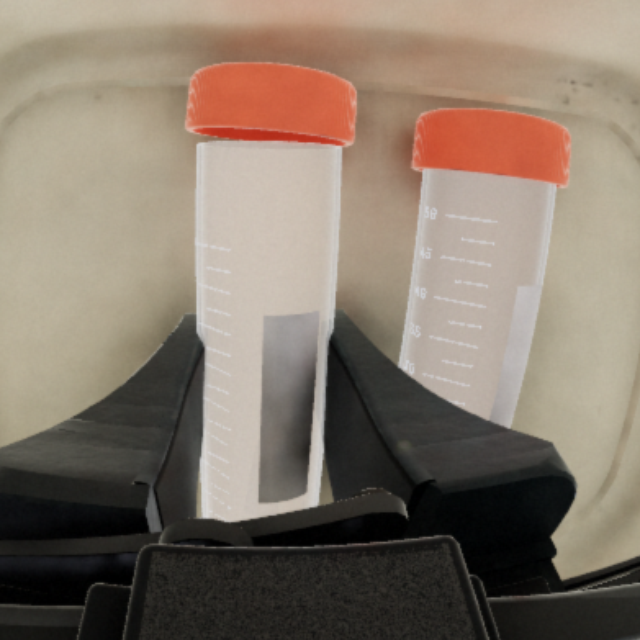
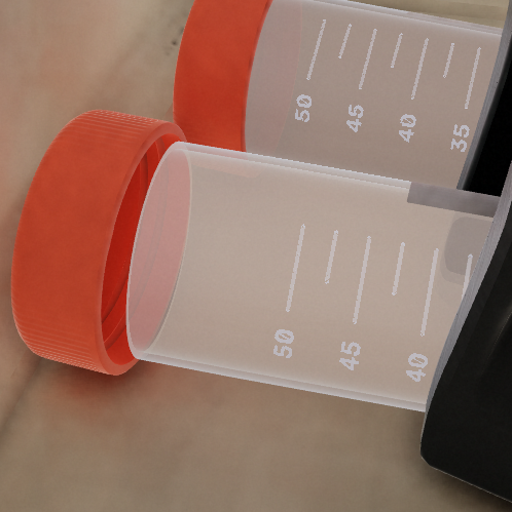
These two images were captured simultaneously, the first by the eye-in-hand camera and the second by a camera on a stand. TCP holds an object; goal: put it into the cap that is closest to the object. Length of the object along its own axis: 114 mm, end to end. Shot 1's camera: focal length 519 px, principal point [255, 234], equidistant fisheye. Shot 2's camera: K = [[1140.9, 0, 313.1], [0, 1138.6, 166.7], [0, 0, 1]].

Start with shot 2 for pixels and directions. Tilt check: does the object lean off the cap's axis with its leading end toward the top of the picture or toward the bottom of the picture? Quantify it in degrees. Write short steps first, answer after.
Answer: Leading end at [161, 249]
30 mm back along its center line: [380, 289]
If it were straight, that would be at [377, 296]
The difference has a component of 8.3 px toward the top of the picture
At about 7.62 px/mm, that's 8.3 / 7.62 = 1.1 mm
Its tail end leans asin(1.1 / 30) = 2° that way, so its leading end points toward the bottom of the picture
Answer: Down, 2°
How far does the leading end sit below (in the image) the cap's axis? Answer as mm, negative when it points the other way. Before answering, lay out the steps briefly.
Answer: Leading end at [161, 249], cap at [149, 248]
Gap along the axis ≈ 1.8 mm
Pushed straight in, it lands at [149, 247]
Its miss has a component of 1.7 px toward the top of the picture
Scale that way ≈ 7.39 px/mm
Offset = 1.7 / 7.39 = 0.2 mm
Answer: -0.2
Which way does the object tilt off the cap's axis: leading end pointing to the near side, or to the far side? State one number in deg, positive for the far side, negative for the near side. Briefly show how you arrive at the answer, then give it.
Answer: If it were straight, the object would be seen about 73° from end-on
It's seen about 77° from end-on
Its tail end leans 77 - 73 = 4° to the far side, so its leading end points to the near side
Answer: -4
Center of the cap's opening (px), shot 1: [269, 137]
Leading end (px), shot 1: [269, 145]
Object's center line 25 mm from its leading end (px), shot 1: [266, 265]
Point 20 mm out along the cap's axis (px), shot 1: [260, 232]
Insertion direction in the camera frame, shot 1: [0.09, -0.99, -0.11]
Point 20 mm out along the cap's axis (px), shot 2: [290, 279]
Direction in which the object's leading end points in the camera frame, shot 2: [-0.98, -0.17, 0.12]
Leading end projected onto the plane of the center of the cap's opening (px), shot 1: [270, 137]
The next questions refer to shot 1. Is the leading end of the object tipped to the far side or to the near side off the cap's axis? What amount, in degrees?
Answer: Near side, 1°
